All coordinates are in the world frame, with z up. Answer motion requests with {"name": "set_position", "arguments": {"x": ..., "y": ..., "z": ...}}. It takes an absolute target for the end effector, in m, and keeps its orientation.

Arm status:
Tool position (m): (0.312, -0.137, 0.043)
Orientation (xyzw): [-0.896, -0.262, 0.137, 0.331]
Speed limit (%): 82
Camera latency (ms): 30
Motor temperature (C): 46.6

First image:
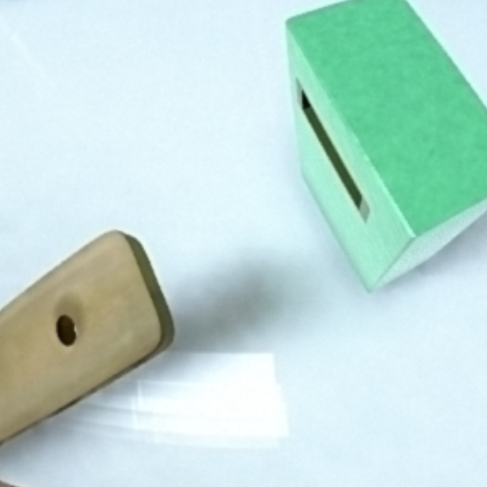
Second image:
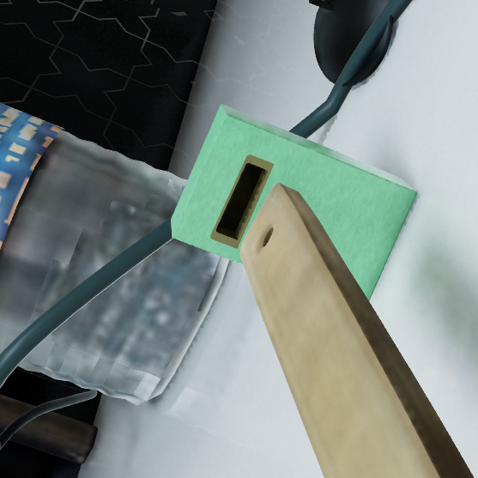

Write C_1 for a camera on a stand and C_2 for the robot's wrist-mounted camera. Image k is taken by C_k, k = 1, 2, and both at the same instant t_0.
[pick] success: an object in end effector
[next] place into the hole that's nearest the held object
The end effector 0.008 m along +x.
{"name": "set_position", "arguments": {"x": 0.320, "y": -0.137, "z": 0.043}}
